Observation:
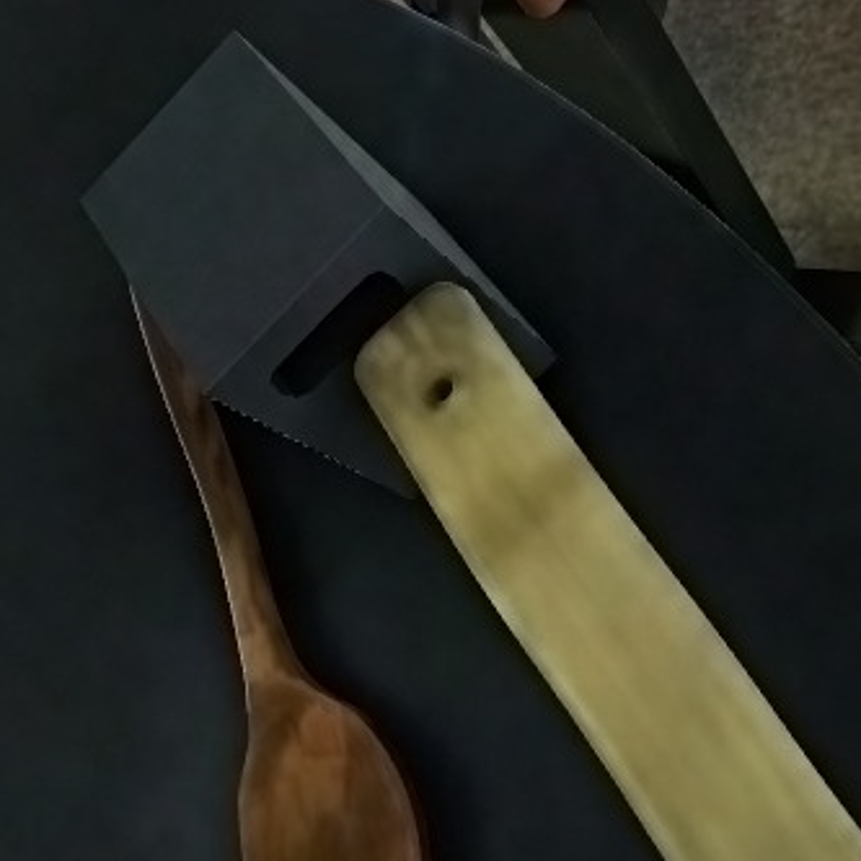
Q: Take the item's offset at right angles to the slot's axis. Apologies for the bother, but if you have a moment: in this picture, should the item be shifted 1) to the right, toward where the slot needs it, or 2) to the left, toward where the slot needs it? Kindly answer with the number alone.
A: 2

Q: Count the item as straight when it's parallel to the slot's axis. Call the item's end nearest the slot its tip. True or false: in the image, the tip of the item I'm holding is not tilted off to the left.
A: True

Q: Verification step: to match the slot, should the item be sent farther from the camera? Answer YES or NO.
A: NO
